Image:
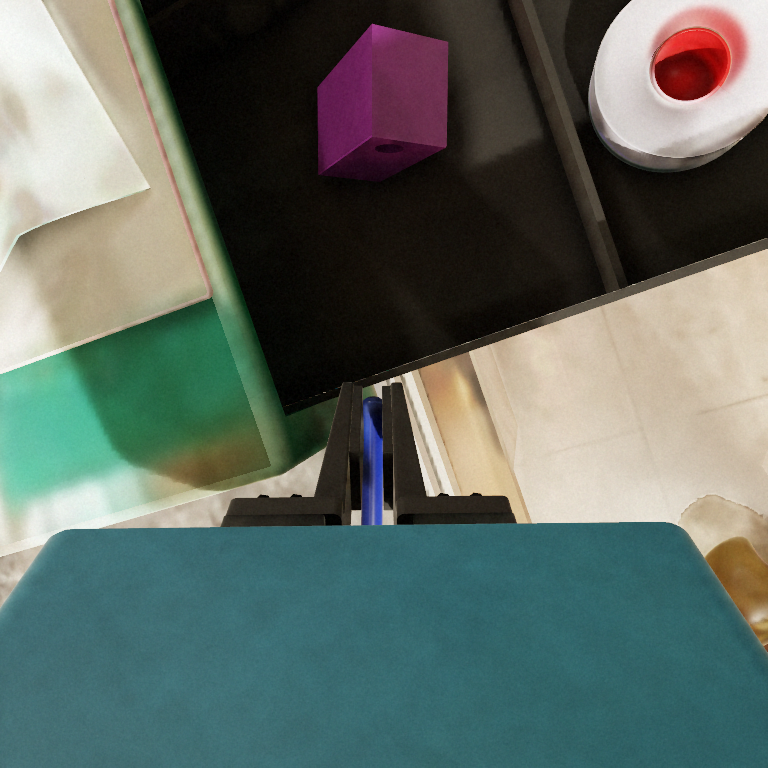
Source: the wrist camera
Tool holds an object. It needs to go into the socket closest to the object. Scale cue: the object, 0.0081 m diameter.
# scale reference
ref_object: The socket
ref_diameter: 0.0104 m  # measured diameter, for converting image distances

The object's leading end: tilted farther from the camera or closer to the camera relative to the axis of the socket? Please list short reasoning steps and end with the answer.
If it were straight, the object would be seen about 98° from end-on
It's seen about 101° from end-on
Its tail end leans 101 - 98 = 3° farther from the camera, so its leading end points closer to the camera
Answer: Closer
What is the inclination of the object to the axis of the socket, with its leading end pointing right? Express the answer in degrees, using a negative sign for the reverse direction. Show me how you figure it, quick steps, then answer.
Leading end at (373, 397)
30 mm back along its center line: (372, 475)
If it were straight, that would be at (373, 477)
The difference has a component of 1.0 px left
At about 2.67 px/mm, that's 1.0 / 2.67 = 0.4 mm
Its tail end leans asin(0.4 / 30) = 1° that way, so its leading end points right
Answer: 1
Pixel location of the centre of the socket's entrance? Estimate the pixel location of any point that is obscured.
(389, 148)
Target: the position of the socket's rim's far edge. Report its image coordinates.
(389, 153)
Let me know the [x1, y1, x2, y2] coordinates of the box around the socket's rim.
[374, 144, 404, 153]
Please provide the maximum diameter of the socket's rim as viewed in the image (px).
30
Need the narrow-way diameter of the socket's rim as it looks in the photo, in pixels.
9
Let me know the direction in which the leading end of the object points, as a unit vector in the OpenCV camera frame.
[0.02, -0.99, -0.16]
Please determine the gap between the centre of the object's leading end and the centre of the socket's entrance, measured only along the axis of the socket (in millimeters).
88.4
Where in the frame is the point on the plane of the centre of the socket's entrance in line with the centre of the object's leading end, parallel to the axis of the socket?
(373, 146)
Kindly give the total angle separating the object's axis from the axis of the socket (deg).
3
